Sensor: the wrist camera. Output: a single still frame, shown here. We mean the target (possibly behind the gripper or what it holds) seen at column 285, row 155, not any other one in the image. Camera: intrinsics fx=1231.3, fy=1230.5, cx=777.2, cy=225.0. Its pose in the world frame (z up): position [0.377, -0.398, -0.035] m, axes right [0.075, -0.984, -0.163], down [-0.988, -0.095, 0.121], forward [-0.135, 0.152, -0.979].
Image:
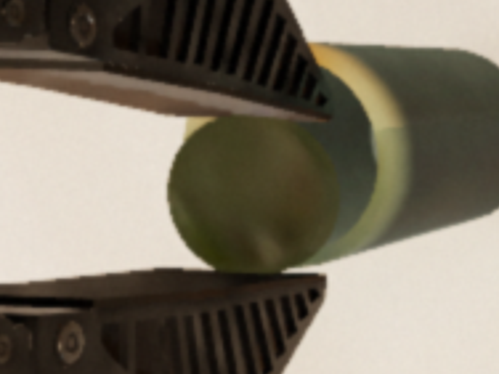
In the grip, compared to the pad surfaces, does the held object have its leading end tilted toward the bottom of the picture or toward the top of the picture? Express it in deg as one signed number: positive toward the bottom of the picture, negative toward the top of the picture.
-7
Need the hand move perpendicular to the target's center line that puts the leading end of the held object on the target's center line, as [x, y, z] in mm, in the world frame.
[6.0, -0.9, 0.0]
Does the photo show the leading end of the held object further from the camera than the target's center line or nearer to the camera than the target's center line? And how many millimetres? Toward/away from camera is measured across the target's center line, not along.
further, 2.1 mm
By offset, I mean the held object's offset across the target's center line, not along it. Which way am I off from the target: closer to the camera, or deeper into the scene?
Deeper into the scene.
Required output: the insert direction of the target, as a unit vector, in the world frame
[0.00, 0.00, -1.00]
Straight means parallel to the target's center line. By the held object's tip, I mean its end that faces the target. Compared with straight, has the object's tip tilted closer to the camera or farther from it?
Farther from the camera.
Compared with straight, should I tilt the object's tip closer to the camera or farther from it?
Closer to the camera.
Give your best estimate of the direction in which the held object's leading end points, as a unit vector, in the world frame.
[-0.01, 0.06, -1.00]
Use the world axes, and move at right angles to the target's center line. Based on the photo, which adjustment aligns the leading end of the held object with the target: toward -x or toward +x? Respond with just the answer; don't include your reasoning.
+x
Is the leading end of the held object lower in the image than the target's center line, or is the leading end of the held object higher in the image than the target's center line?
lower
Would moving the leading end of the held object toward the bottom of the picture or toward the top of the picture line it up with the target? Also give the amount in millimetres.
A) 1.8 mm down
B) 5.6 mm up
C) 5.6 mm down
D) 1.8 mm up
B
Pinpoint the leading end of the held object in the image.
(265, 193)
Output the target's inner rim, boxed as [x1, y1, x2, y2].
[195, 55, 377, 254]
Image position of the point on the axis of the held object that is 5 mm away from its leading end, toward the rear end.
(248, 196)
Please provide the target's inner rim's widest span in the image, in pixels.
200 px
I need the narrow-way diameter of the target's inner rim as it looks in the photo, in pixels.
179 px
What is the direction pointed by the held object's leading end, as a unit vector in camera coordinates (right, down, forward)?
[0.10, -0.11, 0.99]
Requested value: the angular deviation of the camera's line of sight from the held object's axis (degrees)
29°
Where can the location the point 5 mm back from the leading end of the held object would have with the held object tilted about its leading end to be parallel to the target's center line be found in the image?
(247, 196)
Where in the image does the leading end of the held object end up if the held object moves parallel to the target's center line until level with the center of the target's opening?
(280, 190)
